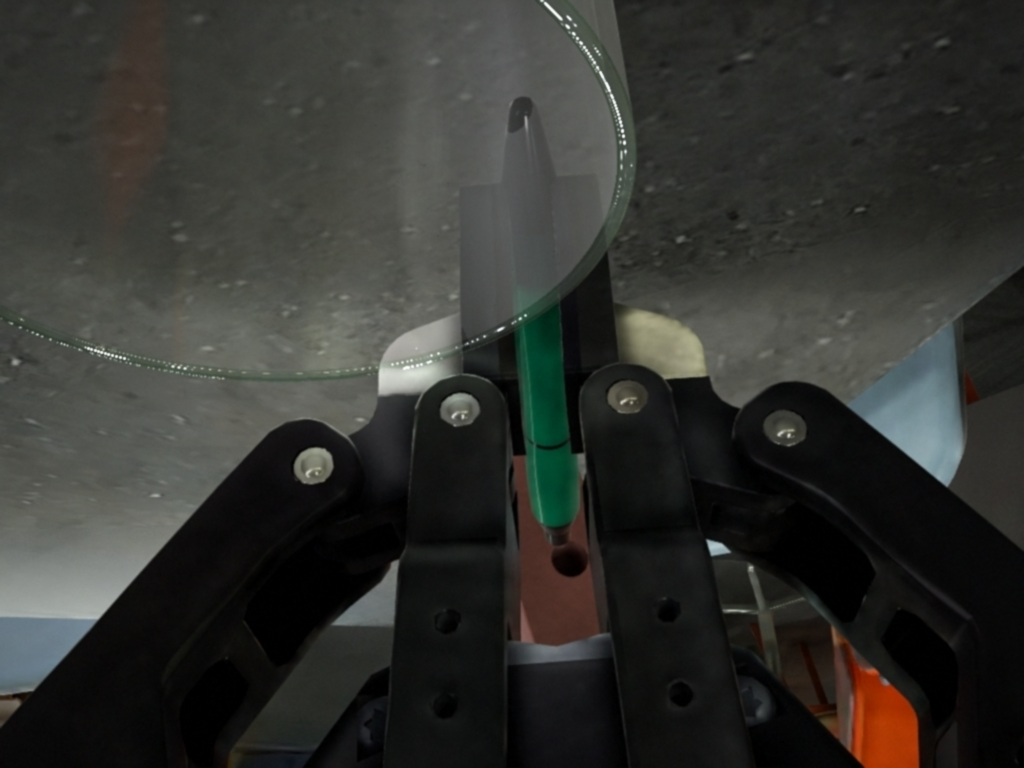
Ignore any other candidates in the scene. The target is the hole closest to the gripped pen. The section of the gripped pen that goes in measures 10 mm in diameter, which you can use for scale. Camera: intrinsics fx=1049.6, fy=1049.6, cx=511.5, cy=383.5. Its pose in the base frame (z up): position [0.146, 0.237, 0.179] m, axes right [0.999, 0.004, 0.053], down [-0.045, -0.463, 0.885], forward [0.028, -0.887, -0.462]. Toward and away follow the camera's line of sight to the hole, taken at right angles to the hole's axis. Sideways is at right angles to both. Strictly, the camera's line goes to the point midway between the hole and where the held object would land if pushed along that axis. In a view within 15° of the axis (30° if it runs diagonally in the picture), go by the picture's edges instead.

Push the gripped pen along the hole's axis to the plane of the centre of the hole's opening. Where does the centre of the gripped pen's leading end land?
(538, 576)
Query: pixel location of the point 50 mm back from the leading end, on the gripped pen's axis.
(549, 436)
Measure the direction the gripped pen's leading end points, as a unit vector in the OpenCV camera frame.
[0.07, 0.55, 0.83]
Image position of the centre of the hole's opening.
(569, 558)
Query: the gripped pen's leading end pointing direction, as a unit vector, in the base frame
[0.07, -0.99, 0.10]
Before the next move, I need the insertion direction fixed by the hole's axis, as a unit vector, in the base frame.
[-0.12, -0.99, 0.00]
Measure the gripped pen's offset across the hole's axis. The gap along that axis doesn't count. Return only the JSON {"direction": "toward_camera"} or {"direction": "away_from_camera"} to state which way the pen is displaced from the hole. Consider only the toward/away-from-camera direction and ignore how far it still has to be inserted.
{"direction": "toward_camera"}
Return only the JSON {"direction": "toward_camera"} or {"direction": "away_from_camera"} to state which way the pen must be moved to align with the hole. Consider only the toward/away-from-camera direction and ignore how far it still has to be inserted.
{"direction": "away_from_camera"}
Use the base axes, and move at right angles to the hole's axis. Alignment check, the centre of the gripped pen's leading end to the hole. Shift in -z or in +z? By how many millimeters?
-z, 5.0 mm
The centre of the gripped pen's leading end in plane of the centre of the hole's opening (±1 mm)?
No
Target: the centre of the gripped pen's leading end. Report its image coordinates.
(557, 535)
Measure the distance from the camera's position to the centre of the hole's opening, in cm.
30.3 cm
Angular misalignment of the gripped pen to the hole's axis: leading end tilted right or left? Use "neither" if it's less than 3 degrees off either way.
Right
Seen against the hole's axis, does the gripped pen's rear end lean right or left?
Left
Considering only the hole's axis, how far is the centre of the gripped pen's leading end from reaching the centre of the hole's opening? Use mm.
33.4 mm
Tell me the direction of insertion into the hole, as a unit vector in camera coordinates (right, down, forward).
[-0.12, 0.46, 0.88]
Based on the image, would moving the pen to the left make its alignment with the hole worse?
Yes
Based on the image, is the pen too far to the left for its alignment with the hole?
Yes
